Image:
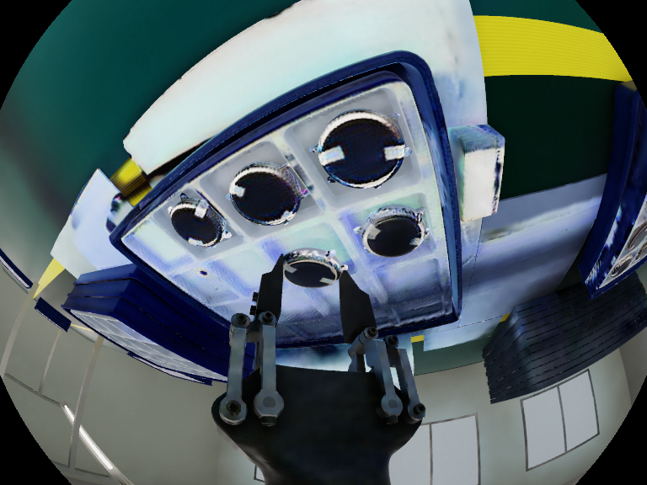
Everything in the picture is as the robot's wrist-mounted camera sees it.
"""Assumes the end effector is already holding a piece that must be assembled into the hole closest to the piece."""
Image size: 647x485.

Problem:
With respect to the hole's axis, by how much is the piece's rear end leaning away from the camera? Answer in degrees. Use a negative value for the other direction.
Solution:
5
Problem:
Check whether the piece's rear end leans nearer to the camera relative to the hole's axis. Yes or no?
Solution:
no
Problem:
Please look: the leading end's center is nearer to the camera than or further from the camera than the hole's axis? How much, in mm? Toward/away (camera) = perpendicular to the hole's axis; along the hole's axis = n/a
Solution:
0.0 mm
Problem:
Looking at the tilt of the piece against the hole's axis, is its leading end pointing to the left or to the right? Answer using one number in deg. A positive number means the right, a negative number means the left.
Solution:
-1
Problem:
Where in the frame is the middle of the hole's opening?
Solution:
(310, 259)
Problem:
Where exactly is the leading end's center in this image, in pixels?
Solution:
(311, 262)
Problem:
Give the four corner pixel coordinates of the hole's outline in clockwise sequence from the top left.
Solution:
(256, 244), (328, 220), (360, 273), (298, 287)
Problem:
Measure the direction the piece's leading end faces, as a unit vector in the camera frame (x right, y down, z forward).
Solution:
[0.04, -0.79, 0.61]
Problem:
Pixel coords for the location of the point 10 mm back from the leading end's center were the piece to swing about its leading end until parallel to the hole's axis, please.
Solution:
(310, 272)
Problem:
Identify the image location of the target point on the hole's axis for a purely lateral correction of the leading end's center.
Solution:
(310, 262)
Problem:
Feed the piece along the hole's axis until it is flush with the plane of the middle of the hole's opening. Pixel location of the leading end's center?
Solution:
(311, 259)
